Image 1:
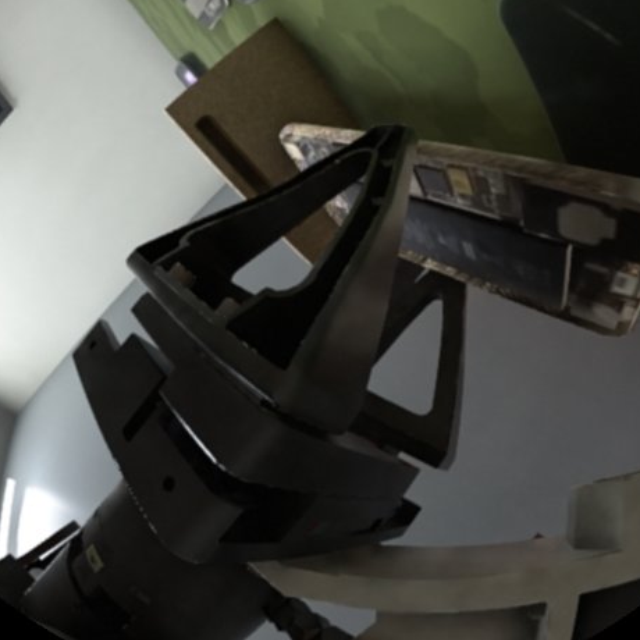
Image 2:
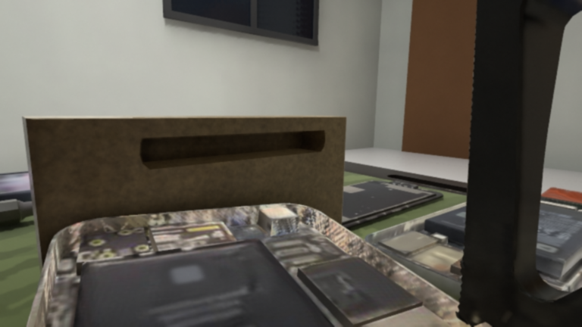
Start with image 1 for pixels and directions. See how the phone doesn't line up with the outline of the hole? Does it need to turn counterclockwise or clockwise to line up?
counterclockwise
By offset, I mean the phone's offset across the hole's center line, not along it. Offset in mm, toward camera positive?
-26.6 mm
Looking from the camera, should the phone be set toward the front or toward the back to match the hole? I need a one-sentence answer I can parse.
It should be set toward the front.
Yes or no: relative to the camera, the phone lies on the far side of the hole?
Yes
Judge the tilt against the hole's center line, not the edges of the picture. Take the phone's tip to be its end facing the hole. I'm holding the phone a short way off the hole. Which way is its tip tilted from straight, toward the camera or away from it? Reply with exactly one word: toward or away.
toward
